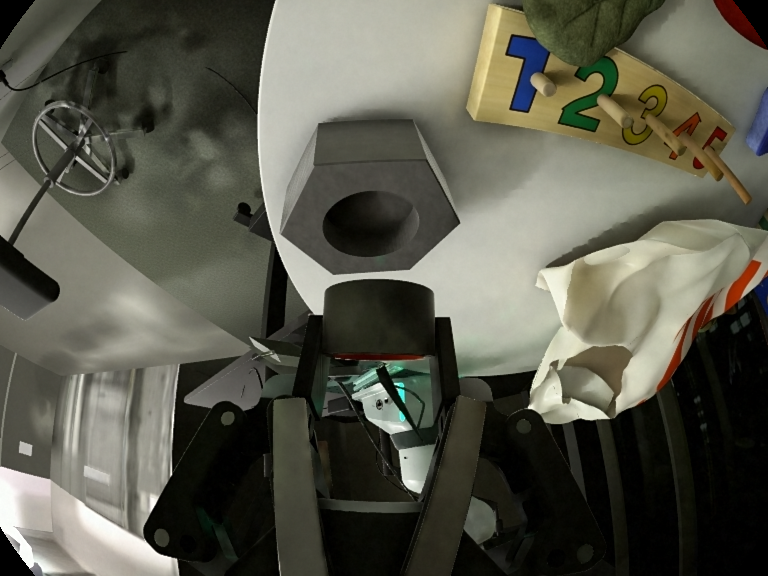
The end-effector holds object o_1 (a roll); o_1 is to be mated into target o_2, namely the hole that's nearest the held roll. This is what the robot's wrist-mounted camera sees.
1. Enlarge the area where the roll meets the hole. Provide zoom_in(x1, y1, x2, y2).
zoom_in(190, 170, 490, 470)
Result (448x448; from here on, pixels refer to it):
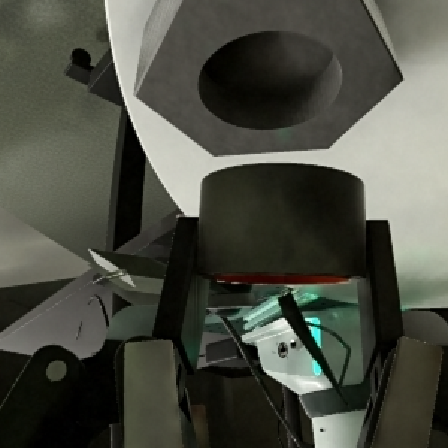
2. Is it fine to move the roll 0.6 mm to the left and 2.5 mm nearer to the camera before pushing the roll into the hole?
Not yet. Swing the roll's back end 6.6° to the right and 14.6° nearer to the camera, pivoting on its leading end. Then make that move, and guide it straight in.
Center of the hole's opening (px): [270, 86]
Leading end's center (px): [282, 186]
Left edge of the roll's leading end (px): [201, 185]
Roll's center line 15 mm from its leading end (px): [281, 239]
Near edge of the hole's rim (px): [264, 31]
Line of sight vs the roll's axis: 74.6°
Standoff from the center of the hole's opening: 35.9 mm
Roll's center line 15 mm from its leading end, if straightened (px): [287, 235]
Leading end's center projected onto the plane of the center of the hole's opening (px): [272, 91]
